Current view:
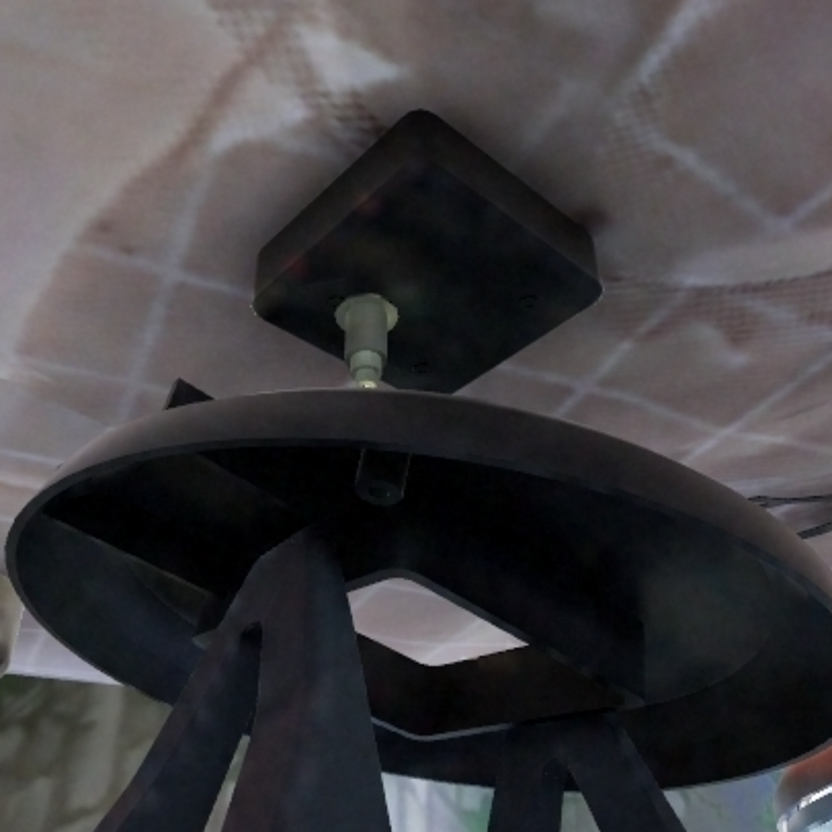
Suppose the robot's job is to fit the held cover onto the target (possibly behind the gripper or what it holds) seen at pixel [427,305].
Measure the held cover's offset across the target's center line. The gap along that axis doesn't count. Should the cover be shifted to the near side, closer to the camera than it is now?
Yes
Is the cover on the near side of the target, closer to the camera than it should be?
No
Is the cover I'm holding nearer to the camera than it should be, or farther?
It's farther than it should be.
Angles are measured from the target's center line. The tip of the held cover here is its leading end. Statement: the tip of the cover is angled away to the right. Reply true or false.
true
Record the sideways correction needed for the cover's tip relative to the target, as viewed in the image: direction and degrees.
Left, 10°
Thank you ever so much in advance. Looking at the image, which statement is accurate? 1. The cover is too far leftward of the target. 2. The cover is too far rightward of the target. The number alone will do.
1
